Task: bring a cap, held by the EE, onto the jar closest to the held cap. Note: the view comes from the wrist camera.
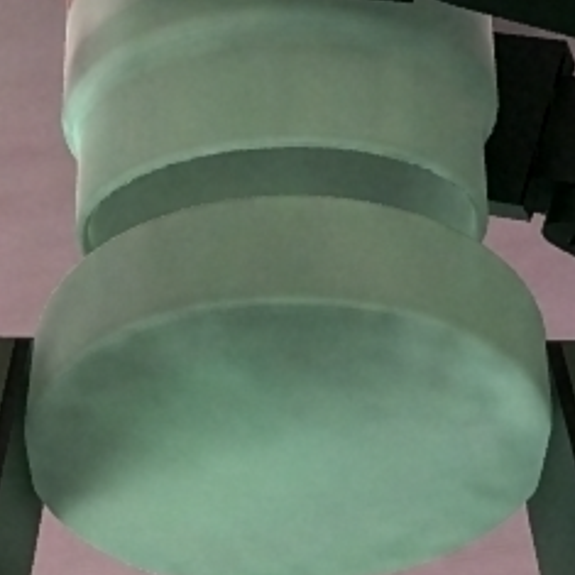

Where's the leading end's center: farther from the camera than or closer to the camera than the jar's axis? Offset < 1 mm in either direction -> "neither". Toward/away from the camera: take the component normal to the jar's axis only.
Closer
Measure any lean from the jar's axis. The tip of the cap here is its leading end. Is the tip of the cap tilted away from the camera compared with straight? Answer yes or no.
yes
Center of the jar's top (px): (283, 240)
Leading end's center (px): (288, 357)
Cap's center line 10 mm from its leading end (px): (290, 435)
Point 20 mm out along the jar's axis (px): (288, 409)
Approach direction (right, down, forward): [-0.01, -0.93, 0.38]
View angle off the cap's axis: 54 degrees
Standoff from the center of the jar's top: 0.0149 m
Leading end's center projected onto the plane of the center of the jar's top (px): (285, 231)
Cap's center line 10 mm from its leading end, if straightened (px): (291, 446)
